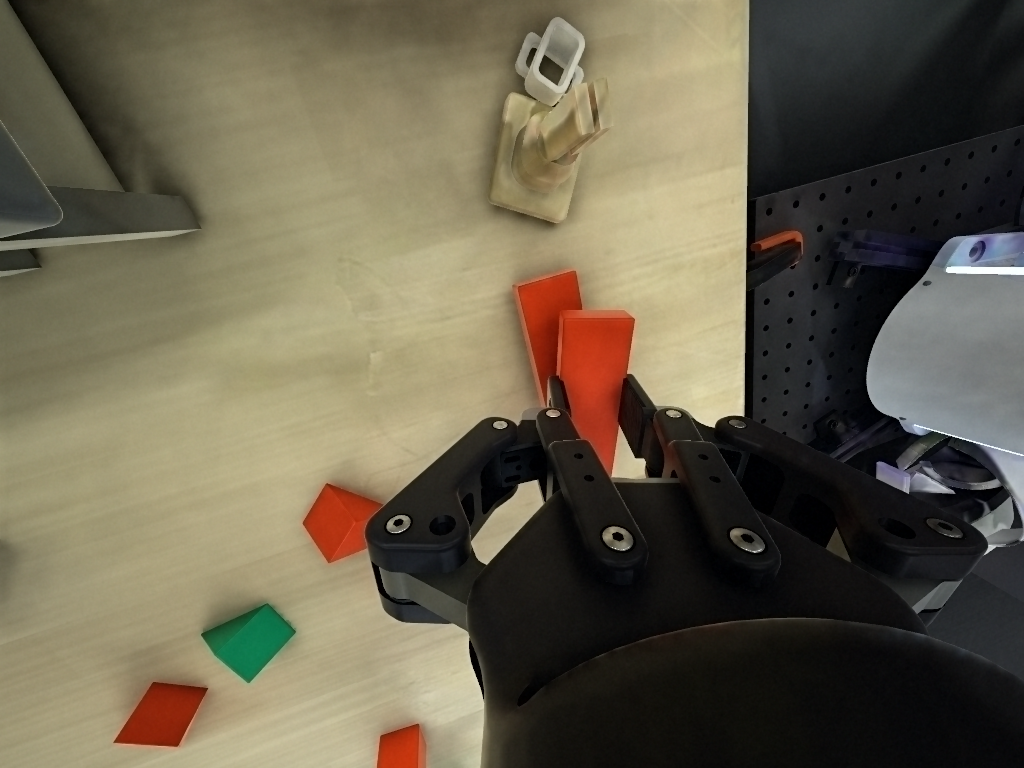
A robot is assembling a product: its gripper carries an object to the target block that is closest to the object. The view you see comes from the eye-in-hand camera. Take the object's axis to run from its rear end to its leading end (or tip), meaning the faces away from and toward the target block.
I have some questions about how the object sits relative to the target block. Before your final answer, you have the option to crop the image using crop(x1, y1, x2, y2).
crop(400, 220, 740, 560)
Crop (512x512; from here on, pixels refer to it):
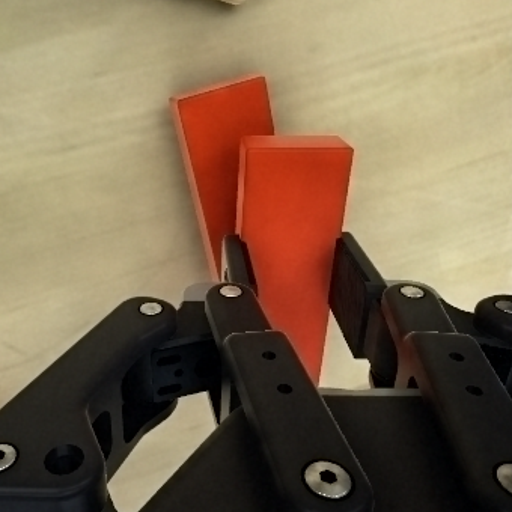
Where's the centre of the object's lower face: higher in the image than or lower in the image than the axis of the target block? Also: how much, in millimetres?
Lower, 14 mm
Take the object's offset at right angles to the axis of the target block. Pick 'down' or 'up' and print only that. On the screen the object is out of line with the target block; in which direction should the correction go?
up
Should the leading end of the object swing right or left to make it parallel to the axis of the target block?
Left
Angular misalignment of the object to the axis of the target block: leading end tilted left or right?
Right
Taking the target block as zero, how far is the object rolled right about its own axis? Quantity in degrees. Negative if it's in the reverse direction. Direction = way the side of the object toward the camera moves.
13
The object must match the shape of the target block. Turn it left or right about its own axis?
Left
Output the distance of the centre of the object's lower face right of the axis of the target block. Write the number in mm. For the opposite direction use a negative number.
6
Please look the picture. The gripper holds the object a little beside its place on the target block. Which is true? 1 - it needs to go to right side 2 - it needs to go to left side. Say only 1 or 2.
2
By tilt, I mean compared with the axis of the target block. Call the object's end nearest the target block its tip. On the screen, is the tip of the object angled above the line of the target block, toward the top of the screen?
Yes
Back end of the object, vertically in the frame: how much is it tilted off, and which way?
6°, down
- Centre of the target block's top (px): (248, 218)
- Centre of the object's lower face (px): (277, 267)
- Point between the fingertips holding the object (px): (283, 259)
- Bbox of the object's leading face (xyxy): [227, 134, 340, 373]
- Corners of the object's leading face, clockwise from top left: (240, 134), (340, 134), (307, 373), (227, 373)
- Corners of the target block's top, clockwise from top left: (175, 99), (266, 73), (308, 315), (233, 341)
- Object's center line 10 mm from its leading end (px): (283, 282)
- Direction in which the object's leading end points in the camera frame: [0.00, -0.44, 0.90]
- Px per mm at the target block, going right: 2.8
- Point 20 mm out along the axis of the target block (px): (270, 236)
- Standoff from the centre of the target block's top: 12 mm
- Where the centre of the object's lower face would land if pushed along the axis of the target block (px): (264, 254)
